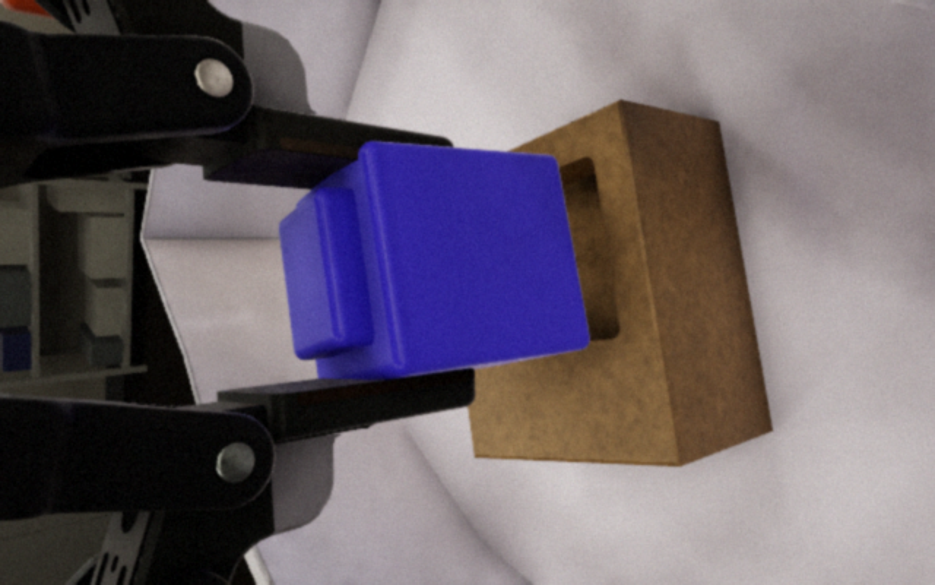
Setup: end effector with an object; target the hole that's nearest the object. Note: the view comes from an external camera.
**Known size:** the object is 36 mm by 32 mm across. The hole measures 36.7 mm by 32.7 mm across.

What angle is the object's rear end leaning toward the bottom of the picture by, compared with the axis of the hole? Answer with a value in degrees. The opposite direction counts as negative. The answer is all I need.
1
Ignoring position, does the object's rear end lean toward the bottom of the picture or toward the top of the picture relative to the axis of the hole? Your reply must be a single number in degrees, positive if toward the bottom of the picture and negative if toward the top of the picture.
1
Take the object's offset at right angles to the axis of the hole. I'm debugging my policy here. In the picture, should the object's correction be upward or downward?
Upward
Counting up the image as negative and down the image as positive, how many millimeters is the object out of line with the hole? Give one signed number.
+1.4 mm
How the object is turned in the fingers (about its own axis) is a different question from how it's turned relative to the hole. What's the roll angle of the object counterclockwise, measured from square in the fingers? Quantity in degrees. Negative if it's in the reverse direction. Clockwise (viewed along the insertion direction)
7
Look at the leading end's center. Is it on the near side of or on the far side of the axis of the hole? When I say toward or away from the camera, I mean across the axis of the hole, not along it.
near side
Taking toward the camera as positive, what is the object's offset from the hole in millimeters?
4.7 mm
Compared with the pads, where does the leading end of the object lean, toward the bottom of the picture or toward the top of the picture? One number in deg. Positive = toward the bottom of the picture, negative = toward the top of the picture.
-1
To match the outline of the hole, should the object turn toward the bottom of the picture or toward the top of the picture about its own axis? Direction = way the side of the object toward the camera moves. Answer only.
down
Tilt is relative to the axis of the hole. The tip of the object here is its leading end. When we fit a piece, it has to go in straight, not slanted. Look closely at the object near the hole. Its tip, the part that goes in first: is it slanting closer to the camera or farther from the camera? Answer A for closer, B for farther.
A
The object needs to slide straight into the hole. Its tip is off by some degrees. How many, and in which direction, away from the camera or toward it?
6 degrees, toward the camera.
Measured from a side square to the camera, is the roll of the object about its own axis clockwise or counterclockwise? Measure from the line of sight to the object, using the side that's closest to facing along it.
counterclockwise
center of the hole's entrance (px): (546, 260)
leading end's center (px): (522, 267)
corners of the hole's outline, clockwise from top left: (484, 196), (592, 154), (621, 337), (506, 352)
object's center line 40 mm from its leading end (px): (335, 276)
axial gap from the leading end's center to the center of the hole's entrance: 0.0119 m
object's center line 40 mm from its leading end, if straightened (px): (346, 273)
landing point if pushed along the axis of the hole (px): (563, 266)
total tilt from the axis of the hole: 6°
